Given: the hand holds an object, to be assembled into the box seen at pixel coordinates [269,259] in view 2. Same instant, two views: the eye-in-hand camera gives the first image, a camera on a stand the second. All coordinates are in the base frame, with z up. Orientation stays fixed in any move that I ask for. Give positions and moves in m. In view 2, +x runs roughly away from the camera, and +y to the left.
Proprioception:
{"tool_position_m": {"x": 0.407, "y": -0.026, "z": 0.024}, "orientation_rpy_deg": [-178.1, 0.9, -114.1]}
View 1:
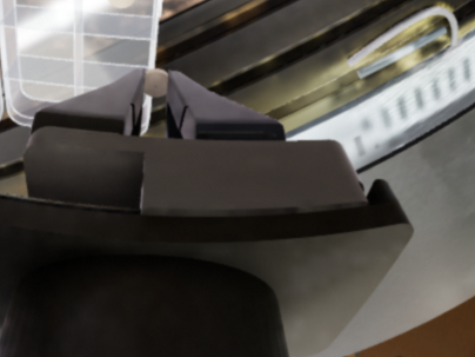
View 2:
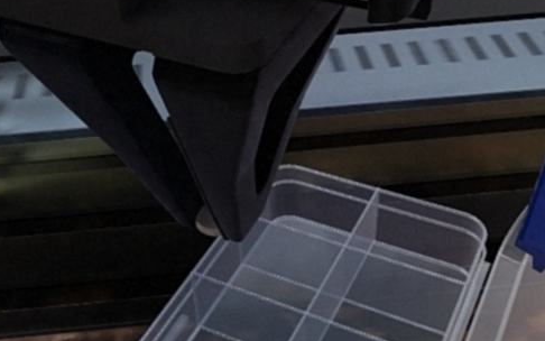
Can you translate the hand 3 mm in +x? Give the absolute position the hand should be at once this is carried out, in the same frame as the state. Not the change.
{"x": 0.410, "y": -0.026, "z": 0.024}
